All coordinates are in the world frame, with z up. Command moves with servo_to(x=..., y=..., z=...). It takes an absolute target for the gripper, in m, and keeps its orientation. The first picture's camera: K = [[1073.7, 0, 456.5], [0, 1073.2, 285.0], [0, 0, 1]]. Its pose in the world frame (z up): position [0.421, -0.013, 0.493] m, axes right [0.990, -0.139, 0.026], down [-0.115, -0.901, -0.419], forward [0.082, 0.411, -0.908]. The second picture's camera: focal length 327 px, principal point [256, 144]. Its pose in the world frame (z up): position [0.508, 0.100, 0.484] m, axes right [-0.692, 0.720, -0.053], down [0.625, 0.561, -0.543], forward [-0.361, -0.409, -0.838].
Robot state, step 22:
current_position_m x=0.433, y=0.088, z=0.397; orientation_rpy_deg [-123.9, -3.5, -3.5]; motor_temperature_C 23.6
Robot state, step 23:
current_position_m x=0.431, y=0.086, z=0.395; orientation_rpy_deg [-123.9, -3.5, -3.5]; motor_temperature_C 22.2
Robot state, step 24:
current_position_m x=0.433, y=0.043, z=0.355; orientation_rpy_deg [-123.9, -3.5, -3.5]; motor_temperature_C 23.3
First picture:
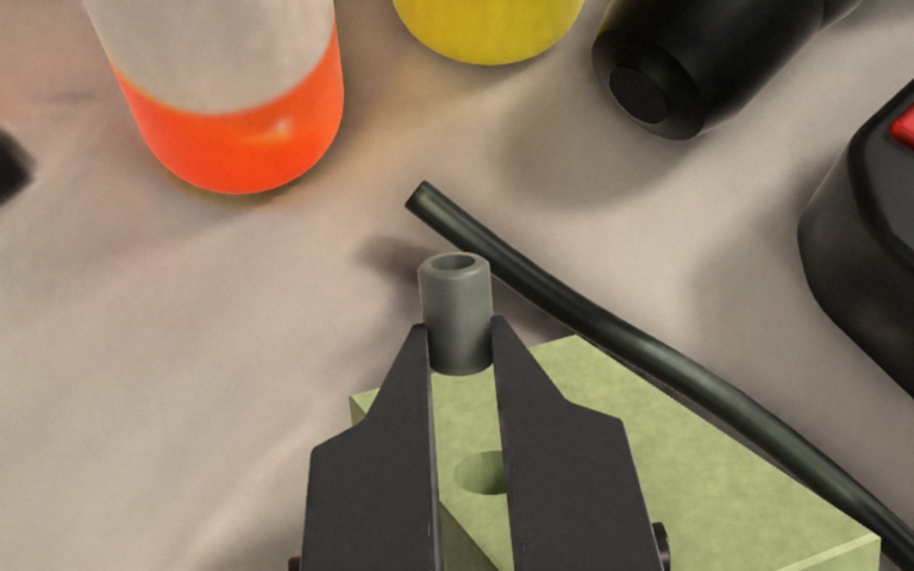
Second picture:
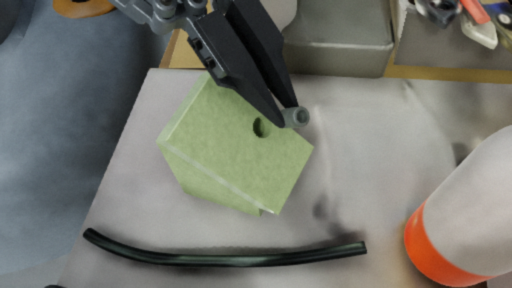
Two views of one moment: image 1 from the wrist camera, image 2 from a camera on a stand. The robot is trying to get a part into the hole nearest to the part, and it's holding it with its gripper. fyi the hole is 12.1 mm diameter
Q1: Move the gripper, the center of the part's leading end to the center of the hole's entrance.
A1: servo_to(x=0.436, y=0.031, z=0.341)
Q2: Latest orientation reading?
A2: [-123.9, -3.5, -3.5]
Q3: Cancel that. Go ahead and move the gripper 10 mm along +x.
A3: servo_to(x=0.443, y=0.043, z=0.355)
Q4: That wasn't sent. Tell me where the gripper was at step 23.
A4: x=0.431, y=0.086, z=0.395
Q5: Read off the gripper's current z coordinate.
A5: 0.355 m
